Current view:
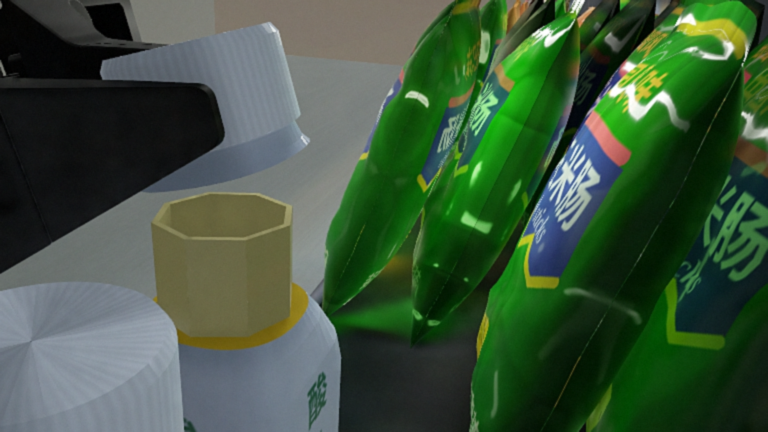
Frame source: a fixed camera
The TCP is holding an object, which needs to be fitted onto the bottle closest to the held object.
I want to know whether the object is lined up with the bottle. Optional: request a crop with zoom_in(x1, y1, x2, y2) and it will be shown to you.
zoom_in(30, 0, 390, 360)
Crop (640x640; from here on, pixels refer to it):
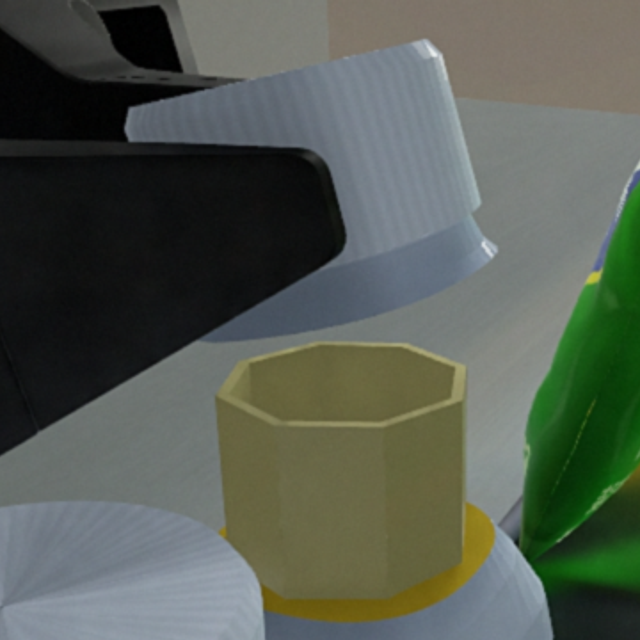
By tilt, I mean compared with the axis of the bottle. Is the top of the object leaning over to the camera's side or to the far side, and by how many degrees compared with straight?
To the far side, 5 degrees.
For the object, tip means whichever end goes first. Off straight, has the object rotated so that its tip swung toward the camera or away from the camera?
Toward the camera
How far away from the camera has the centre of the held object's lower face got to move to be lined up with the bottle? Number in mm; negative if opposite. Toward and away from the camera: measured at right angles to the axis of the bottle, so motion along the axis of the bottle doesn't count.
-2.6
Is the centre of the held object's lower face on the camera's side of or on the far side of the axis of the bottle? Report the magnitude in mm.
Far side, 2.6 mm
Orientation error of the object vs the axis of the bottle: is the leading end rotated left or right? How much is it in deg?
Right, 15 deg
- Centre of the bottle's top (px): [347, 380]
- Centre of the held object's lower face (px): [350, 287]
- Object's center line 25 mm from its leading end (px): [286, 84]
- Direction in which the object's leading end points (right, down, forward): [0.21, 0.92, 0.33]
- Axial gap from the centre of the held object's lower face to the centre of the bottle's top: 11.2 mm
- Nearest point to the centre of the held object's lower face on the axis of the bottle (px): [344, 293]
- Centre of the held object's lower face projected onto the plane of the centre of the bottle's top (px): [352, 372]
